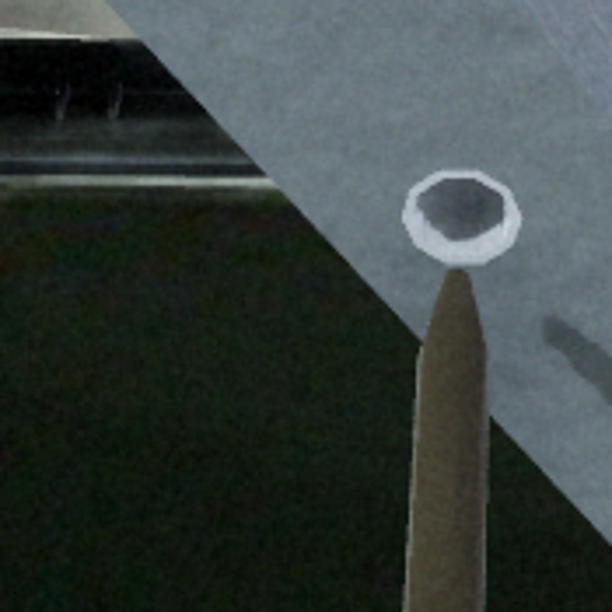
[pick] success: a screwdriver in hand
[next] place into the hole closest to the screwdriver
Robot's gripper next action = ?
Tilt the screwdriver's tail end 2.9° toward the camera, pivoting on its leading end. Shift the screwdriver 2.4 mm toward the camera. Then slide it straight in.

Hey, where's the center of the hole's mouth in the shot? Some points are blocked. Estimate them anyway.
[461, 218]

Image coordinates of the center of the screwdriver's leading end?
[456, 280]

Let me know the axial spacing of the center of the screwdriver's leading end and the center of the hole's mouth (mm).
4.8 mm

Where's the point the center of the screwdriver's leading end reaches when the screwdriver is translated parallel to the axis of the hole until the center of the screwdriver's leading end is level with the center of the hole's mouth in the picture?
[458, 243]

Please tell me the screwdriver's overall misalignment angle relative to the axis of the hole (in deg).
3.0°
